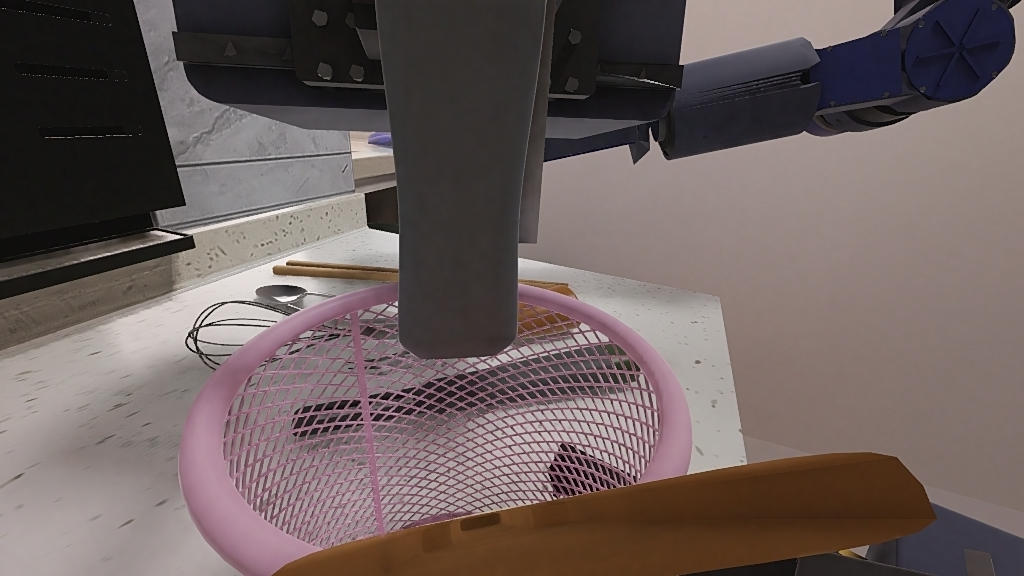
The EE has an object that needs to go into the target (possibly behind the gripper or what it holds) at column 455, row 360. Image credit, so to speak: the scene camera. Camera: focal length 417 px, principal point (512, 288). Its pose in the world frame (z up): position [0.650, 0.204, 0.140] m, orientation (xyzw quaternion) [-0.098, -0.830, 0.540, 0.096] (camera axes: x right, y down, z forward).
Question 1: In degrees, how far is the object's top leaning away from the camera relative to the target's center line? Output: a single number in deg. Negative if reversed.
3

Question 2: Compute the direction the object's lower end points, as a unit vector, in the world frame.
[0.02, 0.05, -1.00]

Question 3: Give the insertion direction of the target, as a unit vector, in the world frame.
[0.00, 0.00, -1.00]

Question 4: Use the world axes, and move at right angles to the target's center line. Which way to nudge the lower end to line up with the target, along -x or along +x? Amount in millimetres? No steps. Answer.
0 mm

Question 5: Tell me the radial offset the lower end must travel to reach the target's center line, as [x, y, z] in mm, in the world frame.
[0.4, 0.4, 0.0]
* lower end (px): (457, 349)
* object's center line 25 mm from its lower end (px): (459, 220)
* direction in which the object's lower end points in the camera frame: [-0.06, 0.93, 0.35]
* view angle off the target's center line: 57°
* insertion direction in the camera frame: [-0.05, 0.92, 0.40]
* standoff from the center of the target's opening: 2 mm
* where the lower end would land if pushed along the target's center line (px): (457, 358)
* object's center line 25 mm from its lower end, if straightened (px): (458, 222)
